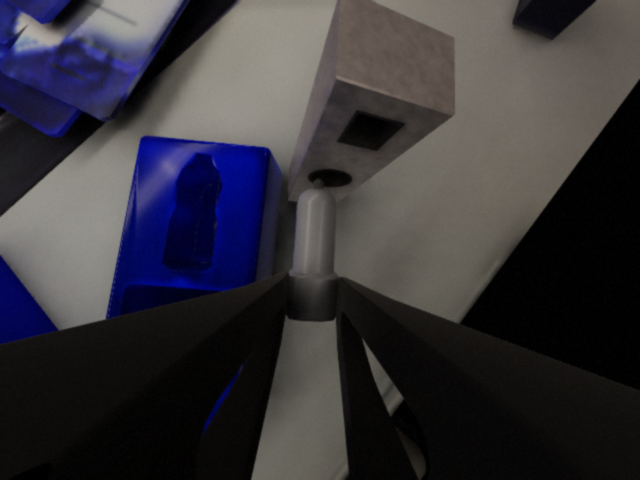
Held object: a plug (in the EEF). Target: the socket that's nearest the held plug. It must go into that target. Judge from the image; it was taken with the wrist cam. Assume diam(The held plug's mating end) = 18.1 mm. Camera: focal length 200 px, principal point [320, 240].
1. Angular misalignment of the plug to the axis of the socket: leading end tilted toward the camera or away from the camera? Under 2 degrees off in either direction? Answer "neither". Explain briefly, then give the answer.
If it were straight, the plug would be seen about 67° from end-on
It's seen about 72° from end-on
Its rear end leans 72 - 67 = 5° away from the camera, so its leading end points toward the camera
=> Toward

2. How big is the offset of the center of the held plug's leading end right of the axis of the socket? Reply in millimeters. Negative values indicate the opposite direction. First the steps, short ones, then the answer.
Leading end at [318, 178], socket at [329, 179]
Gap along the axis ≈ 3.4 mm
Pushed straight in, it lands at [319, 171]
Its miss has a component of 11.1 px left
Scale that way ≈ 2.09 px/mm
Offset = 11.1 / 2.09 = 5.3 mm
=> -5.3

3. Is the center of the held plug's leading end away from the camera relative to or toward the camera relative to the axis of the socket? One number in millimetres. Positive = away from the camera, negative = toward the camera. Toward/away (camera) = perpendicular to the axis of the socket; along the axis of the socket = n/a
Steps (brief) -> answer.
Leading end at [318, 178], socket at [329, 179]
Gap along the axis ≈ 3.4 mm
Pushed straight in, it lands at [319, 171]
Its miss has a component of 6.7 px toward the camera
Scale that way ≈ 0.89 px/mm
Offset = 6.7 / 0.89 = 7.5 mm
=> -7.5
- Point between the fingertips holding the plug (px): [313, 288]
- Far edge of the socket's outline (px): [329, 186]
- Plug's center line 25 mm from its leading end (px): [315, 233]
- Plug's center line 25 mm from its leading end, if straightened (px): [315, 232]
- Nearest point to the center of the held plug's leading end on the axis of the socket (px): [329, 185]
